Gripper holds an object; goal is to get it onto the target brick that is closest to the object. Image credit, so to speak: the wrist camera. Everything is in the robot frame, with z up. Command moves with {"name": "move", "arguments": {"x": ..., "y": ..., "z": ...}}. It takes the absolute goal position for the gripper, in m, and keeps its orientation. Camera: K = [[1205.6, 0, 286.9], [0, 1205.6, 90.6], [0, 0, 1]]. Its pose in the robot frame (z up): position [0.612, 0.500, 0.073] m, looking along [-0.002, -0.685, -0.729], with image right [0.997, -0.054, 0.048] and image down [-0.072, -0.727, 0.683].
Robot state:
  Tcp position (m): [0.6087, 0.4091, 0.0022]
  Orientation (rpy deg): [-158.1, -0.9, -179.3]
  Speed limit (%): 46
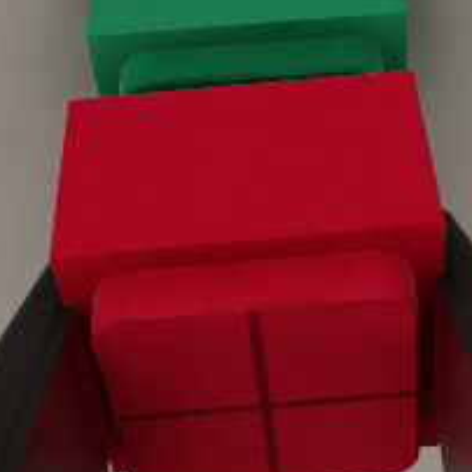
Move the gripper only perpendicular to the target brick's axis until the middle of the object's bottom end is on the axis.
{"name": "move", "arguments": {"x": 0.6092, "y": 0.4081, "z": 0.0022}}
